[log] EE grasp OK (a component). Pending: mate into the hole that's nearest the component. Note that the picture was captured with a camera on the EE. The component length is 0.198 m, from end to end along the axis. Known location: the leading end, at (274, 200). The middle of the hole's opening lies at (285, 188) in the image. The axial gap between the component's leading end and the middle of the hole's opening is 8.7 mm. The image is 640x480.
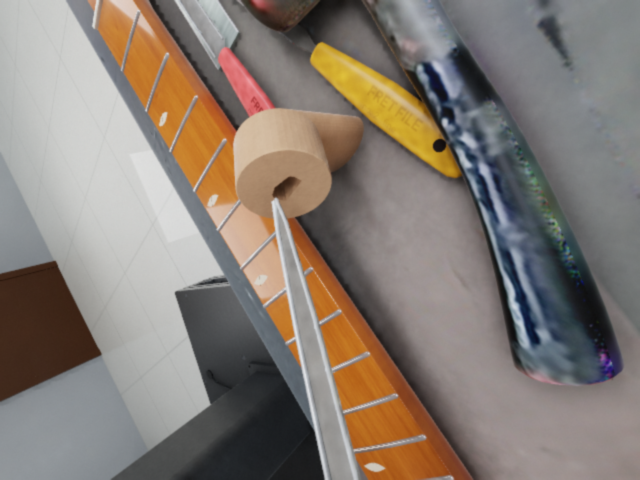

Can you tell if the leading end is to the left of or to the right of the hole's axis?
Left

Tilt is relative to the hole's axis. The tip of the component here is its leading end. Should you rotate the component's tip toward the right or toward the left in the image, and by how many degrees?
Toward the right, 4°

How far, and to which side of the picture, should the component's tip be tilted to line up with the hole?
4° to the right

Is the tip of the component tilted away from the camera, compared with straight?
No

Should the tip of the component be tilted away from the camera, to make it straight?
Yes

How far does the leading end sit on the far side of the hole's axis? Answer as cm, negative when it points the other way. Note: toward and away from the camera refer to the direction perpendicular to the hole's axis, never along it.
-0.40

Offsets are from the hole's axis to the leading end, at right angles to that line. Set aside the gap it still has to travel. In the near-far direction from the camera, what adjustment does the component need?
Move it farther from the camera.
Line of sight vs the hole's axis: 45 degrees
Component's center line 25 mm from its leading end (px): (290, 265)
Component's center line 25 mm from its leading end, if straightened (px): (283, 264)
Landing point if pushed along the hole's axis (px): (272, 181)
